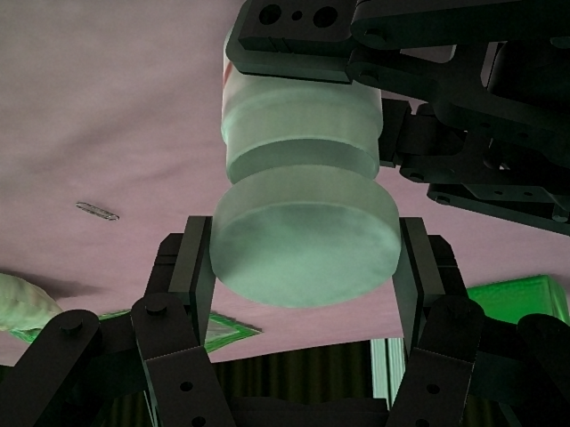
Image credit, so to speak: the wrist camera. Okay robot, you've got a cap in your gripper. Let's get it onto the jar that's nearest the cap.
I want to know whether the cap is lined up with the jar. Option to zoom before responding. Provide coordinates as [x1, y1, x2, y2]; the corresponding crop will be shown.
[140, 40, 470, 370]
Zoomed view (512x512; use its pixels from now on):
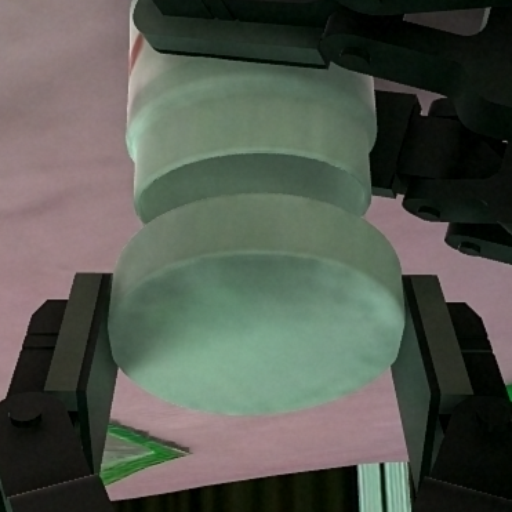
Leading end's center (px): (256, 284)
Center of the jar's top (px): (253, 208)
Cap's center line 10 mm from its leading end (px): (257, 328)
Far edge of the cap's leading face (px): (258, 360)
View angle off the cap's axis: 54°
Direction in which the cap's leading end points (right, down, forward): [0.00, -0.80, 0.60]
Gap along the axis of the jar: 15 mm
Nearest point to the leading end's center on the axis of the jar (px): (255, 279)
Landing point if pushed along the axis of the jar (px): (254, 213)
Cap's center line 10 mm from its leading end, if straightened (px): (258, 334)
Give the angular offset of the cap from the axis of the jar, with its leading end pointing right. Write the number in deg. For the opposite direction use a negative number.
0
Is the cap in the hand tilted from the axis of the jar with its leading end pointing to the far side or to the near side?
Far side
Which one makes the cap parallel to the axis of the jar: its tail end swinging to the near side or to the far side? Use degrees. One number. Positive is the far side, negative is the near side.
15
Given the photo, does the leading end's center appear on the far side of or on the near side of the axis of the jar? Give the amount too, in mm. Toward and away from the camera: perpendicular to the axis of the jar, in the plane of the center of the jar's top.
2 mm to the far side
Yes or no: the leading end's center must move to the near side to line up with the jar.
Yes
